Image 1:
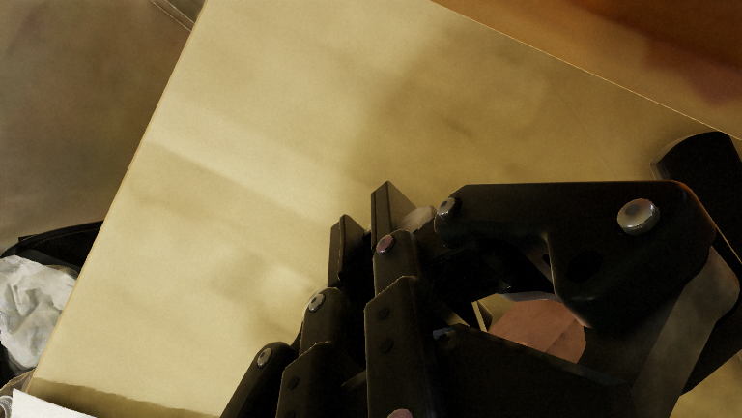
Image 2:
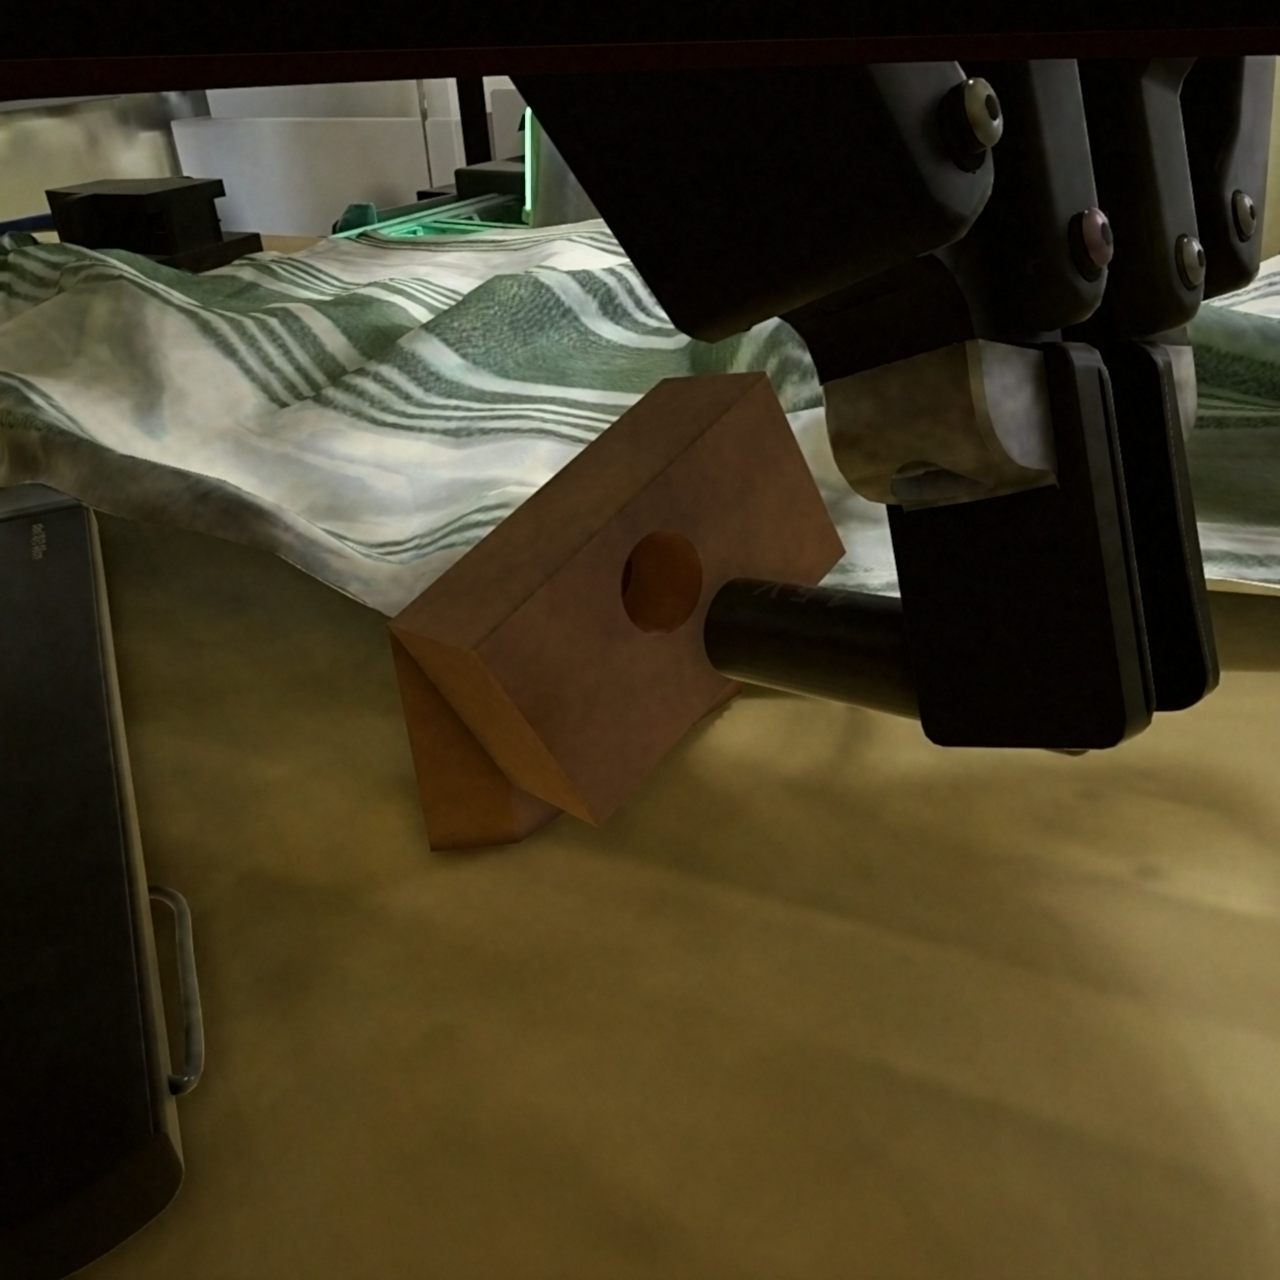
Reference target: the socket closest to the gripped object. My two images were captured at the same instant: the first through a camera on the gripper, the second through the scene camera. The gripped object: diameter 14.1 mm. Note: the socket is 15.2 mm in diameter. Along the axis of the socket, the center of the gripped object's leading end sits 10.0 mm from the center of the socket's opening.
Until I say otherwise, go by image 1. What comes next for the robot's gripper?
Tilt the gripped object's tail end 5° to the right, pivoting on its leading end. Shift the gripped object 1.9 mm to the right and 6.0 mm toward the viewer. Then guide it straight in.
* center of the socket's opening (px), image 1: (507, 358)
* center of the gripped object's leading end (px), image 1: (479, 332)
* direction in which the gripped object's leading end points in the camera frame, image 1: [0.69, 0.72, 0.13]
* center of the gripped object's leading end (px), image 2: (728, 625)
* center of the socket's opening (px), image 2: (662, 582)
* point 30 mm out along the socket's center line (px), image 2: (820, 610)
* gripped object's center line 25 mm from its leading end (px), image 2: (883, 653)
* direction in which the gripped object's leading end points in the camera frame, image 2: [-0.69, -0.15, 0.70]
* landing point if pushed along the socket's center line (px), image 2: (681, 615)
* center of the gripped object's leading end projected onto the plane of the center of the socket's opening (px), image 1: (497, 354)
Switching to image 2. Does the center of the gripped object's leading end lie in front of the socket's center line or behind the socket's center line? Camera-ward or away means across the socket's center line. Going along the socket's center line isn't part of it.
behind
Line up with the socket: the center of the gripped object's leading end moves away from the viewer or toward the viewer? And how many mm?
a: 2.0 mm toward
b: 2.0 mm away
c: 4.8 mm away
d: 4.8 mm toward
d
